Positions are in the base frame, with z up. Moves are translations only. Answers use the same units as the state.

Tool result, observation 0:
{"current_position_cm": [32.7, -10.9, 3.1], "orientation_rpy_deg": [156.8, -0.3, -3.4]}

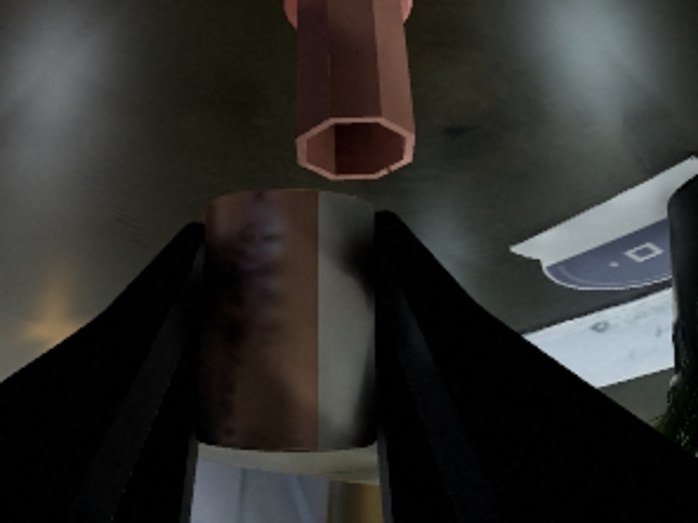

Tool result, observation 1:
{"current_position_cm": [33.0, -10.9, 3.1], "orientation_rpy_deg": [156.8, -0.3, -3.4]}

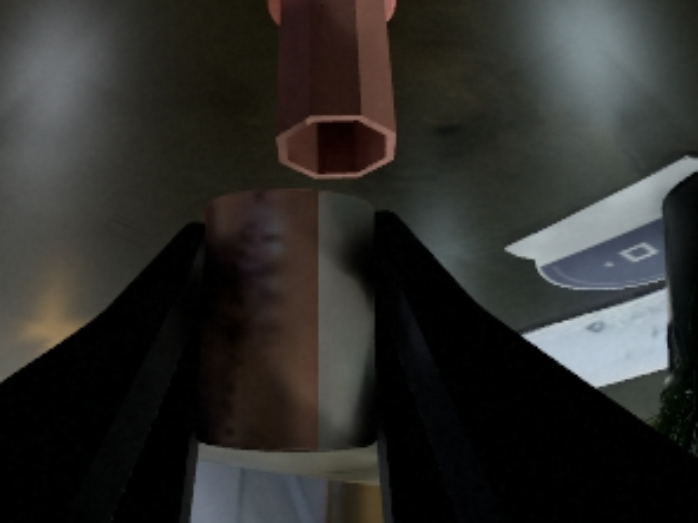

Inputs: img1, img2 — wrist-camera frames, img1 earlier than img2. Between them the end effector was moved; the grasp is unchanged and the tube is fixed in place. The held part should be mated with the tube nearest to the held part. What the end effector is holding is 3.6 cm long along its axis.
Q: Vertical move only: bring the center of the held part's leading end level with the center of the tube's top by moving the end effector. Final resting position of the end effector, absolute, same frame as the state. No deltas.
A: [33.0, -10.9, 1.8]
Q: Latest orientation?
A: [156.8, -0.3, -3.4]
